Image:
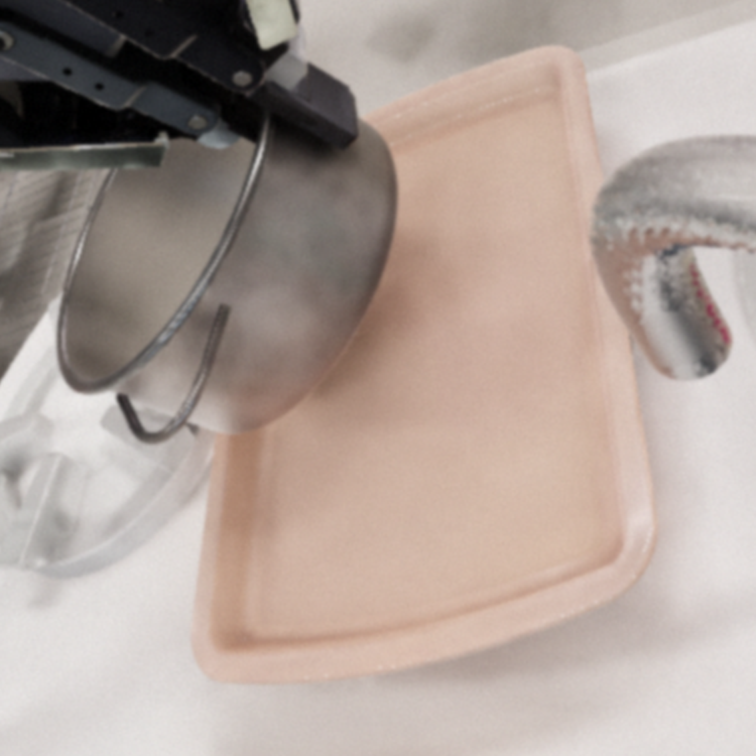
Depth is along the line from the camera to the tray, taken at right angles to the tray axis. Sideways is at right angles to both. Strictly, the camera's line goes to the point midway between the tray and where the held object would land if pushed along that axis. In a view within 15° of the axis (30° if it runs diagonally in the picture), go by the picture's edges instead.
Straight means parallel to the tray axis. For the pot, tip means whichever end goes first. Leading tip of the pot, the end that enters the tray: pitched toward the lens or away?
Toward the lens
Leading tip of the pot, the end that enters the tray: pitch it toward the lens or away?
Away
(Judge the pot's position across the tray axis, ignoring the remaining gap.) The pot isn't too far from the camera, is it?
Yes, it is.
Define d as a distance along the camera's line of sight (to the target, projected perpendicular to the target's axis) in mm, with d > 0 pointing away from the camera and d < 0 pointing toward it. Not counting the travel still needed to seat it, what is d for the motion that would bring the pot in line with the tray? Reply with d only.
-26.9
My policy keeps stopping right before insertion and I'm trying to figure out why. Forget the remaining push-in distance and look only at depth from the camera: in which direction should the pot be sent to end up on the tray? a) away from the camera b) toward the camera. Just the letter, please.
b
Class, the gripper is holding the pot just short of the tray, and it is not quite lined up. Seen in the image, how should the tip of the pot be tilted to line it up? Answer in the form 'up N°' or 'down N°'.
down 14.4°
